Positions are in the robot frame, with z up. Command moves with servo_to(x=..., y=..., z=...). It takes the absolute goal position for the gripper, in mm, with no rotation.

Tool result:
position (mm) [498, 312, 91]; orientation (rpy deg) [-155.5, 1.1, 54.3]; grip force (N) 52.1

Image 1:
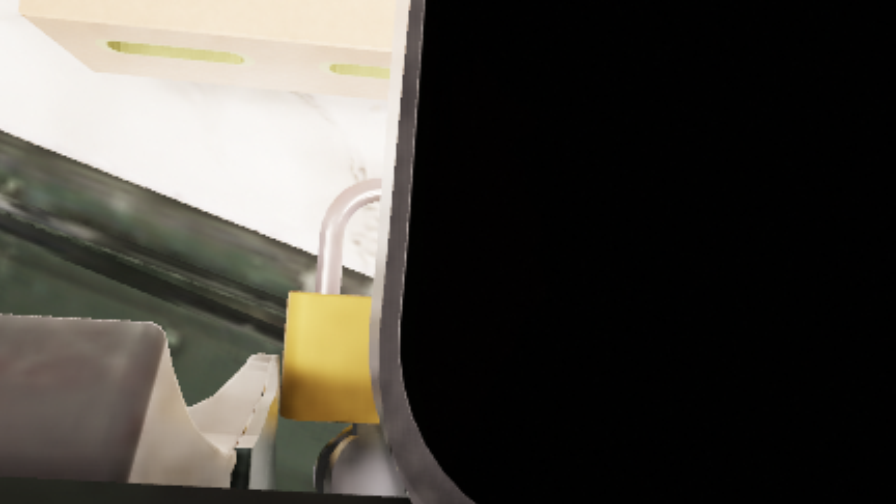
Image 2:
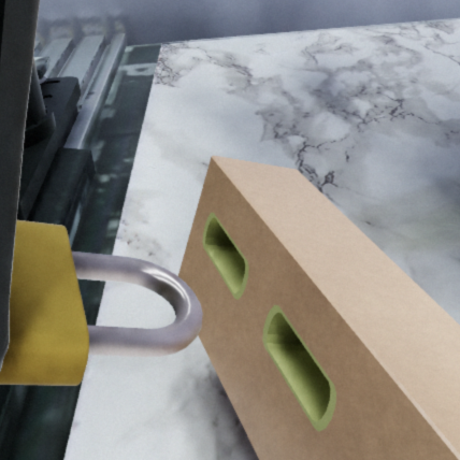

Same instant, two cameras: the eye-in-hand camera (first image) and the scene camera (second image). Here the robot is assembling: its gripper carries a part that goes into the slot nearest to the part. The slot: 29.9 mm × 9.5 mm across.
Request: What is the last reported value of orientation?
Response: [-155.5, 1.1, 54.3]
